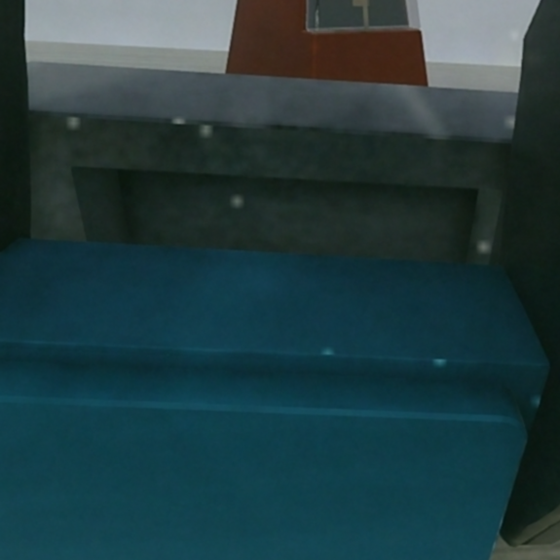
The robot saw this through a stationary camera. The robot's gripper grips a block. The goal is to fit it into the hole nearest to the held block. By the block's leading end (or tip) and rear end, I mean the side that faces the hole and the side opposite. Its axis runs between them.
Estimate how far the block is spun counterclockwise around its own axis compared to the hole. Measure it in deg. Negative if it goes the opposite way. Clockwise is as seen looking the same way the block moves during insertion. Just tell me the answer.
-1
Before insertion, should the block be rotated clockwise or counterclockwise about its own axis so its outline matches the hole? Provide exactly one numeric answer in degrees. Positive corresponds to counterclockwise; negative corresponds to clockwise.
1
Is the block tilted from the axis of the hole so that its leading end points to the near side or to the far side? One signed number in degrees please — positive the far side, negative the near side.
0
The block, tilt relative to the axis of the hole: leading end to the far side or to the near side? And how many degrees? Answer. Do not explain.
0°
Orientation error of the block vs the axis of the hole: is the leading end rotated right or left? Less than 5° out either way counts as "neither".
neither
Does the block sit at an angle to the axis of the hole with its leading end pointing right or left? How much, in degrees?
0°
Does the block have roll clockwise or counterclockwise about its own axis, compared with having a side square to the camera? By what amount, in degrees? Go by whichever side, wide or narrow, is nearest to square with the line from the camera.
Counterclockwise, 12°
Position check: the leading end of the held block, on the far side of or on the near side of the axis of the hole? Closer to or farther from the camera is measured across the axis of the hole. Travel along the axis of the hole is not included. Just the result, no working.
Far side
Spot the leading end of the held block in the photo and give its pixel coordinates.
x=264, y=347
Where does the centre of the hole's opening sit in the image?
x=291, y=271
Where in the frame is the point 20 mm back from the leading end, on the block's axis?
x=234, y=468
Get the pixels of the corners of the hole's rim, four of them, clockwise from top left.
x=70, y=166, x=503, y=189, x=470, y=356, x=108, y=342
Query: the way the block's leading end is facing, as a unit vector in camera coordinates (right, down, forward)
[-0.02, -0.46, 0.89]
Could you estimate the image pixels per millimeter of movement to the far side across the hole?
5.0
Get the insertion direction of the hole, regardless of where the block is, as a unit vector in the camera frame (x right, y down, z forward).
[-0.02, -0.47, 0.88]
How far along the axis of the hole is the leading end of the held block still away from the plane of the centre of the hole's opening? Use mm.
15.9 mm
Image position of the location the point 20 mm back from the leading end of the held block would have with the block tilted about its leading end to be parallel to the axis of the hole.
x=233, y=469
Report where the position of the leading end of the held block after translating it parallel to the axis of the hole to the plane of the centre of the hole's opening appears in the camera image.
x=280, y=284
